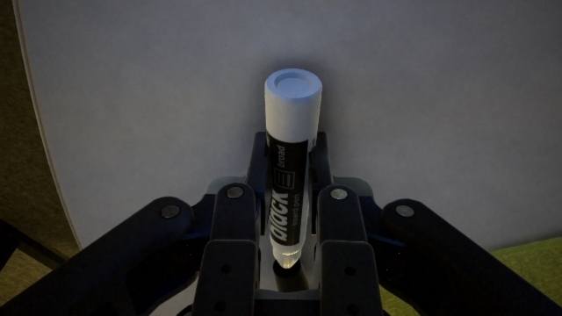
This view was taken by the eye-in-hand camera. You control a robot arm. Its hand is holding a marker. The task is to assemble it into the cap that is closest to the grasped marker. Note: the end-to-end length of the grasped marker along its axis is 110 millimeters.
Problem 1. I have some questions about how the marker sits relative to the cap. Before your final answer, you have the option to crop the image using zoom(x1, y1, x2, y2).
zoom(240, 190, 350, 300)
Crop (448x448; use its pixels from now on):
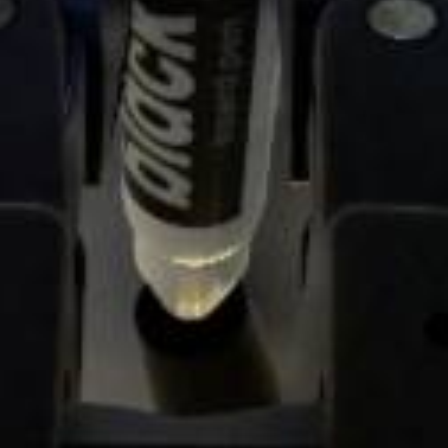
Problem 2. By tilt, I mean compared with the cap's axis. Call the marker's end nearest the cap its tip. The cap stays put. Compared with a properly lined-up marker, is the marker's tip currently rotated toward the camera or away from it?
The tip is rotated 5° away from the camera.
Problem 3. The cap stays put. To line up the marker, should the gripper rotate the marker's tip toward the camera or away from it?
Rotate the tip 5° toward the camera.
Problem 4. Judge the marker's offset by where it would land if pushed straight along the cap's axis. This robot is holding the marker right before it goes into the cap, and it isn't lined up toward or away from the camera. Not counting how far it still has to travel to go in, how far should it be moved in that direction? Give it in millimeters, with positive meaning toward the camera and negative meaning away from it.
+1.4 mm
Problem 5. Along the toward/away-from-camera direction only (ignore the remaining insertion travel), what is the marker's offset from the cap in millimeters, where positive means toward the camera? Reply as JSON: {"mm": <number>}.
{"mm": -1.4}
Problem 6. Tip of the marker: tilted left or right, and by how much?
Left by 10°
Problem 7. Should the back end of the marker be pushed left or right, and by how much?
Left, 10°
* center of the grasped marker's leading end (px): (190, 290)
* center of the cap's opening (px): (190, 308)
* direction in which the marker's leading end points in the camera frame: [-0.01, 0.72, 0.70]
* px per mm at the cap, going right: 7.7
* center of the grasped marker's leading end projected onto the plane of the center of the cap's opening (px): (192, 297)
